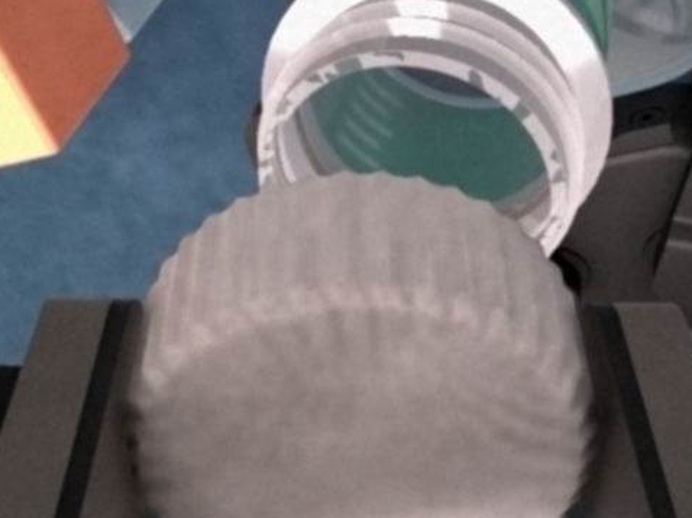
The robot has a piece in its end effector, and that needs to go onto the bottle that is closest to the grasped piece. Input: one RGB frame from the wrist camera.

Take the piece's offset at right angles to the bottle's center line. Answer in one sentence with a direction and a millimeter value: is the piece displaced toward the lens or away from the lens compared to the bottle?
It is displaced 3 mm away from the lens.
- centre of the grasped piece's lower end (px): (360, 349)
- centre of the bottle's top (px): (408, 196)
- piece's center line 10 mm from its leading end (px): (360, 435)
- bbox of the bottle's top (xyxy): [258, 51, 566, 314]
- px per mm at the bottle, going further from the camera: 8.5
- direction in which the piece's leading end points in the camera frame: [-0.01, -0.68, 0.73]
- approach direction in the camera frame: [0.19, -0.67, 0.72]
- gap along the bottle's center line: 20 mm
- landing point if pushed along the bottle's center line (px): (400, 216)
